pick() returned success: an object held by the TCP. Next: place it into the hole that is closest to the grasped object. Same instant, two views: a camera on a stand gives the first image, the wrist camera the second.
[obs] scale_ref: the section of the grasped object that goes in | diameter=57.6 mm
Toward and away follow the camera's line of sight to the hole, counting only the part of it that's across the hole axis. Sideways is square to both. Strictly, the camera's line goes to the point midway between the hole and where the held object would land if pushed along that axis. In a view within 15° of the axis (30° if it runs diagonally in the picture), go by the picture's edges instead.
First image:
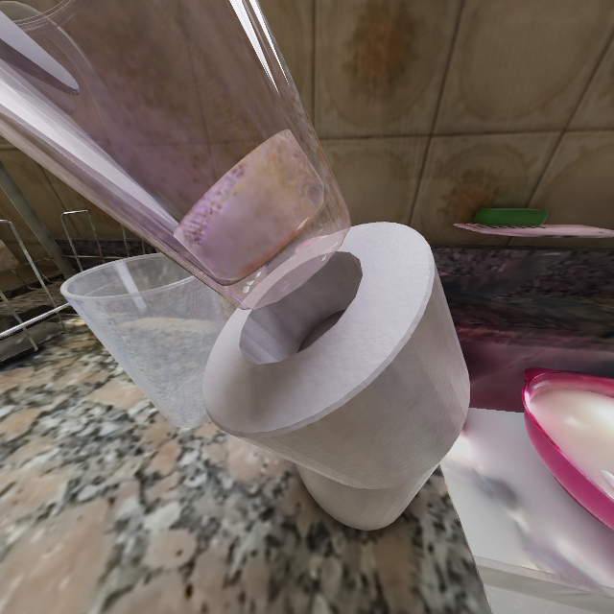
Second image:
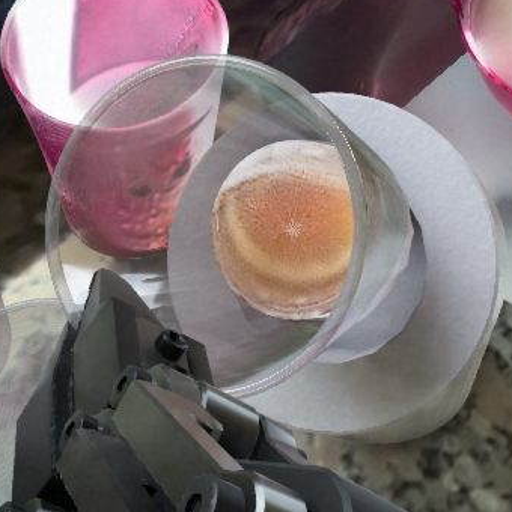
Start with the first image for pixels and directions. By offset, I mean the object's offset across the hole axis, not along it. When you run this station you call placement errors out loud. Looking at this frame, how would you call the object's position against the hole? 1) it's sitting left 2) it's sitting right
2

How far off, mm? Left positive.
-8.7 mm

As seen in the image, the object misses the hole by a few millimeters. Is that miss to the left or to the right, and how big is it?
To the right, 8.7 mm

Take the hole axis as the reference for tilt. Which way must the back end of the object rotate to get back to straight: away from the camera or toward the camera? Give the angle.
Toward the camera, 2°

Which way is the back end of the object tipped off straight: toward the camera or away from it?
The back end is tipped away from the camera.
